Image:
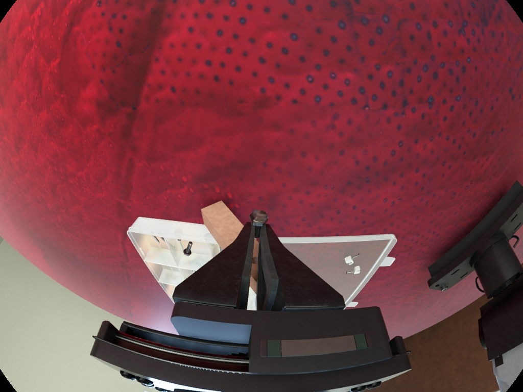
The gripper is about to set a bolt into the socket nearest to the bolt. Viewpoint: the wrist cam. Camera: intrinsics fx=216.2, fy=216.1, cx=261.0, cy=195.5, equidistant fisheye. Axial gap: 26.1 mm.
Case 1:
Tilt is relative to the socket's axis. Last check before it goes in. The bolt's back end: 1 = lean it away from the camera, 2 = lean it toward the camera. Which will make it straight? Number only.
1

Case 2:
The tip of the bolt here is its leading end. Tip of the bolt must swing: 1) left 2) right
2

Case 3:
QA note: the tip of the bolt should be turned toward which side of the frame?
Right

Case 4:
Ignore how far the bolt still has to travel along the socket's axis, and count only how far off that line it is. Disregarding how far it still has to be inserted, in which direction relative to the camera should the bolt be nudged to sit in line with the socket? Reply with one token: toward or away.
toward

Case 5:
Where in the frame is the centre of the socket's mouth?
[255, 260]

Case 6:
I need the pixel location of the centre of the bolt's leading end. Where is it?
[256, 235]

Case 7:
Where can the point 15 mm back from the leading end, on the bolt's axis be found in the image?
[258, 221]

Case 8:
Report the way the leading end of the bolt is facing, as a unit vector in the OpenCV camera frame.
[-0.09, 0.70, 0.70]

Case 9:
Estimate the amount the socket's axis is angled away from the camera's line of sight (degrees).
33

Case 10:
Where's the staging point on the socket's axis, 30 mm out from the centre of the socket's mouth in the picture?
[255, 234]

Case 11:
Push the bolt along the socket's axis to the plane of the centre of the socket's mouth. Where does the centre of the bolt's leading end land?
[256, 257]
